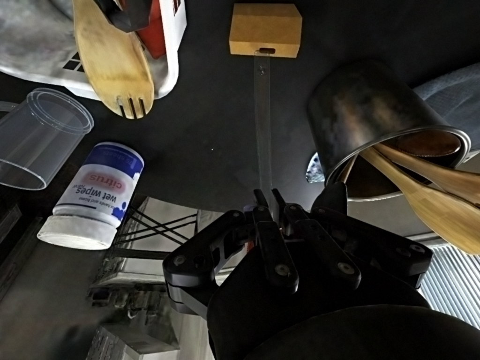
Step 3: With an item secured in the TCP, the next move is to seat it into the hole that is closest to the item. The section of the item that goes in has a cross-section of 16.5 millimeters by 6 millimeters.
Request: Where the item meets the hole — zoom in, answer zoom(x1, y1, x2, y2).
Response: zoom(220, 30, 320, 130)
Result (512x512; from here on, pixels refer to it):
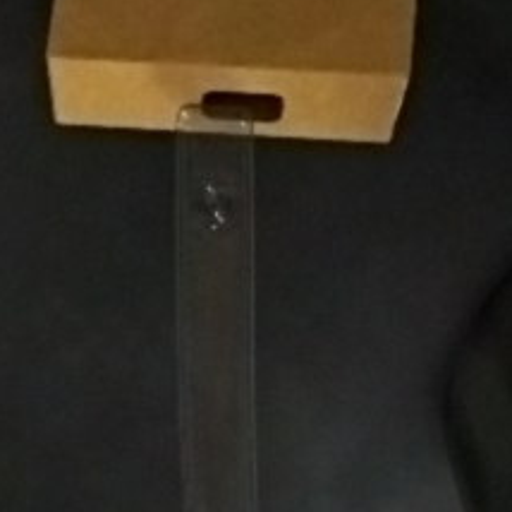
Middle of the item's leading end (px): (214, 112)
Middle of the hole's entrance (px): (242, 107)
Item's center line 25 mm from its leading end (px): (217, 226)
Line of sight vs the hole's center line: 45 deg
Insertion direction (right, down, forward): [0.12, -0.98, 0.14]
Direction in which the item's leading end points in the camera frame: [-0.01, -0.99, 0.10]
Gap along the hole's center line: 1.5 mm
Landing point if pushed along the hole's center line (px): (215, 106)

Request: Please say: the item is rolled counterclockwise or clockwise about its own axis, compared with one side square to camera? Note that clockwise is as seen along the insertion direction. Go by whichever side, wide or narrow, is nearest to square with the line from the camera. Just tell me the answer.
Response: Clockwise

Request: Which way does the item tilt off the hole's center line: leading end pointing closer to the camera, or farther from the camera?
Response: Closer

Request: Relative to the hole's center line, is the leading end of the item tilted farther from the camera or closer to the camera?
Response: Closer

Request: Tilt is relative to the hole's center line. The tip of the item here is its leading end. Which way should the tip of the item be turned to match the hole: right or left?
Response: Right

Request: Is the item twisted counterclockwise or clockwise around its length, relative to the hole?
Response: Clockwise

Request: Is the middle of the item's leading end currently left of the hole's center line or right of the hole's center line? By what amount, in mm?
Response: 5.4 mm left

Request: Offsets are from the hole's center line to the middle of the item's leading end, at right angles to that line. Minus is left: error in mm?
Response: -5.4 mm
